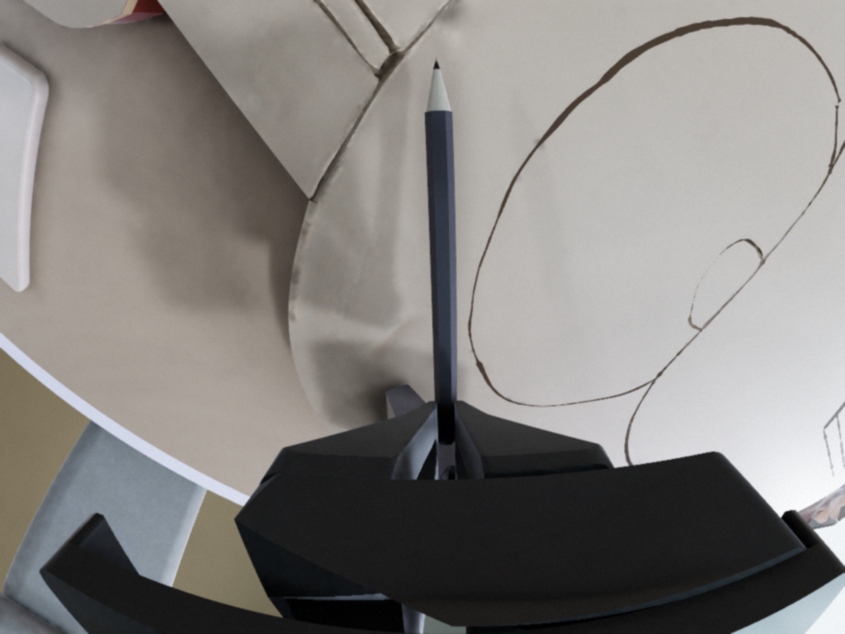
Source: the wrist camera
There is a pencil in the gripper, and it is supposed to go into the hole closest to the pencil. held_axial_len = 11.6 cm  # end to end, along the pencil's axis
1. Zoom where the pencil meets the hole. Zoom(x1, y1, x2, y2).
zoom(350, 360, 550, 560)
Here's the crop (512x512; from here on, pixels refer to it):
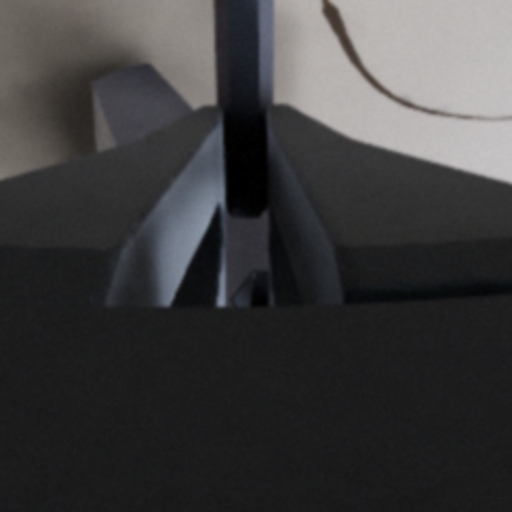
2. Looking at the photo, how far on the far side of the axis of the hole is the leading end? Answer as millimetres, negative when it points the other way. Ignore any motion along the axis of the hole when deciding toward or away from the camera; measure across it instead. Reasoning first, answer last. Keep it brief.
Leading end at [246, 205], hole at [272, 300]
Gap along the axis ≈ 17.9 mm
Pushed straight in, it lands at [238, 277]
Its miss has a component of 19.1 px farther from the camera
Scale that way ≈ 5.78 px/mm
Offset = 19.1 / 5.78 = 3.3 mm
=> 3.3
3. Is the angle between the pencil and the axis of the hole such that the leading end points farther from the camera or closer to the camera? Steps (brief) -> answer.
Leading end at [246, 205]
20 mm back along its center line: [244, 78]
If it were straight, that would be at [255, 104]
The difference has a component of 27.4 px farther from the camera
At about 6.11 px/mm, that's 27.4 / 6.11 = 4.5 mm
Its tail end leans asin(4.5 / 20) = 13° that way, so its leading end points closer to the camera
=> closer
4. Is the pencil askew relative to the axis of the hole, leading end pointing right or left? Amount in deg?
5° right
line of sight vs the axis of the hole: 31°
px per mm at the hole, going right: 7.0
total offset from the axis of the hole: 6.3 mm
